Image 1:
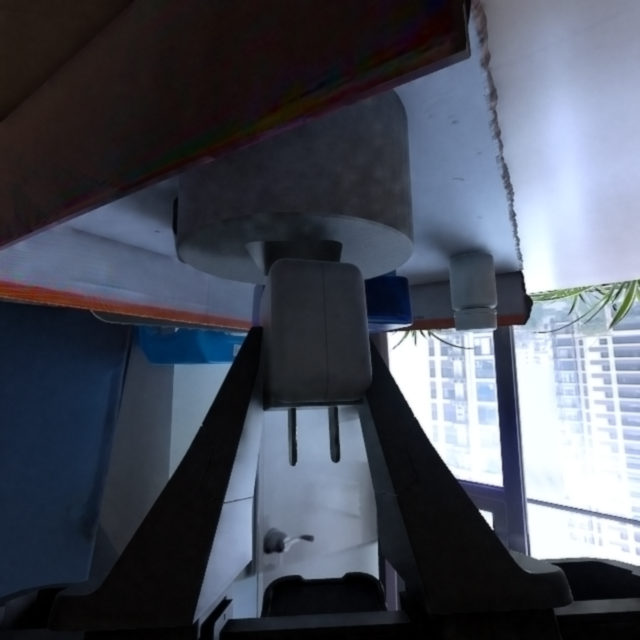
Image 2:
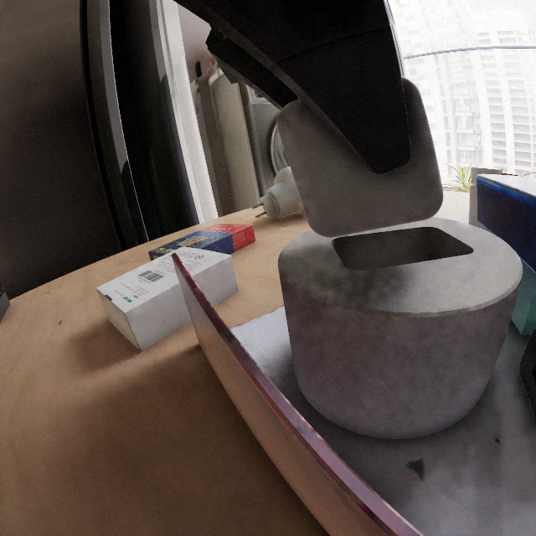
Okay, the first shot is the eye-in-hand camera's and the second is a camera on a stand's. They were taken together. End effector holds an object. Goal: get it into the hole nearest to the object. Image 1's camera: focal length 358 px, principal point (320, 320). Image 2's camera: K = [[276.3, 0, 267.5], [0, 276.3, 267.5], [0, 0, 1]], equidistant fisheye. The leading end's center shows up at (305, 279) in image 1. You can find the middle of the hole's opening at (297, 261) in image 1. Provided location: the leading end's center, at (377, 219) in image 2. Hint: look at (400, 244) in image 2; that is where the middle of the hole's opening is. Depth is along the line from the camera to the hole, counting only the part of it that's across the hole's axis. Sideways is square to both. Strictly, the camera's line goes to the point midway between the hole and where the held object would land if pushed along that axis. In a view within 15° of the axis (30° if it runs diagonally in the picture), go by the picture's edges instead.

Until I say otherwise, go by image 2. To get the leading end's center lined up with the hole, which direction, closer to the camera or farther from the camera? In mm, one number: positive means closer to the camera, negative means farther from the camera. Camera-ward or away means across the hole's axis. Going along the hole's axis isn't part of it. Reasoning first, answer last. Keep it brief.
Image 2: leading end at (377, 219), hole at (400, 244)
Image 1: leading end at (305, 279), hole at (297, 261)
Let g be the gap along the axis, d the offset away from image 2's camera, and s the offset to the right in image 2
s ≈ -7.7 mm
In image 2 it looks 7.9 mm out along the axis: 0.94 g + 0.34 d + 0.01 s = 7.9
In image 1 it looks 2.7 mm across the axis (right is positive): 0.95 d - 0.3 s = 2.7
Solving: g = 8.3 mm, d = 0.4 mm
So: 0.4
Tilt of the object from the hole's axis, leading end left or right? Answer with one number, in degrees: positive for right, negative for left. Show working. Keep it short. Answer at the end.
Leading end at (377, 219)
10 mm back along its center line: (370, 189)
If it were straight, that would be at (375, 188)
The difference has a component of 4.7 px left
At about 3.1 px/mm, that's 4.7 / 3.1 = 1.5 mm
Its back end leans asin(1.5 / 10) = 9° that way, so its leading end points right
So: 9
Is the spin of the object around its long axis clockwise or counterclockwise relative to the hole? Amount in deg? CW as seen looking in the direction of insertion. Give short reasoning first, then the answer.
Across its leading end, its midline runs from (325, 230) to (428, 209)
Matched to the hole, that would run from (325, 234) to (423, 206)
So it's rolled about 15° clockwise
So: clockwise, 15°
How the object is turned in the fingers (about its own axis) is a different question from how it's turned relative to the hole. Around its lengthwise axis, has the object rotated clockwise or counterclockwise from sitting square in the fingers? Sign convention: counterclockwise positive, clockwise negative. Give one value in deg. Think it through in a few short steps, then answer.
Across its leading end, its midline runs from (325, 230) to (428, 209)
Square in the fingers, that would run from (325, 233) to (424, 206)
So it's rolled about 15° clockwise
So: -15
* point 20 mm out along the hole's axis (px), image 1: (298, 316)
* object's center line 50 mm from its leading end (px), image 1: (311, 432)
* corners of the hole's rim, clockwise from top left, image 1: (241, 241), (343, 239), (337, 276), (265, 277)
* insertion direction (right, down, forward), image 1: [-0.02, -0.99, 0.13]
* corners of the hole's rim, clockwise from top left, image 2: (328, 238), (433, 225), (479, 252), (348, 272)
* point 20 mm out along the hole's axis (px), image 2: (399, 183)
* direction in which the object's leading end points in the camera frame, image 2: [0.31, 0.89, 0.34]
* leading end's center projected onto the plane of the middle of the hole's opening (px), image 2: (378, 243)
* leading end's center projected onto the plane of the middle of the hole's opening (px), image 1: (305, 255)
